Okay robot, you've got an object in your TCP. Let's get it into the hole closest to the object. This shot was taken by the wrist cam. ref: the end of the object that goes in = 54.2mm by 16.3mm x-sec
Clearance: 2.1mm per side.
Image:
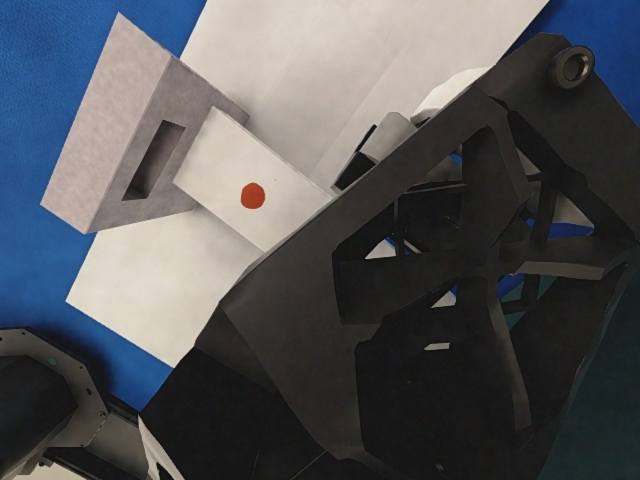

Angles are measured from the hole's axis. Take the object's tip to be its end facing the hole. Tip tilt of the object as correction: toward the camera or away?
As correction, the tip should be tilted 3.6° toward the camera.
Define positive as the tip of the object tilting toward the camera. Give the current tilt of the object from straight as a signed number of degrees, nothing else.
-3.6
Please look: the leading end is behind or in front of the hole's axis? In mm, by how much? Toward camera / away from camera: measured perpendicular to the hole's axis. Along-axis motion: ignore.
in front, 1.8 mm
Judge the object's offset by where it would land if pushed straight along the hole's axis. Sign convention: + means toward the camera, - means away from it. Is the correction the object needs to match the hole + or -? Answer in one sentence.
The correction is -.
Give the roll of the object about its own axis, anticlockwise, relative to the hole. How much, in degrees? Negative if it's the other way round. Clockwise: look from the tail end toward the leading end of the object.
1.0
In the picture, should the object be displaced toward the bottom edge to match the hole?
Yes
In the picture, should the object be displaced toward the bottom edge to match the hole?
Yes
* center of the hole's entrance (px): (154, 163)
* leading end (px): (199, 147)
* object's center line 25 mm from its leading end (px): (231, 172)
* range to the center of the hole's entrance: 18.3 cm
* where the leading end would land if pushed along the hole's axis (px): (179, 132)
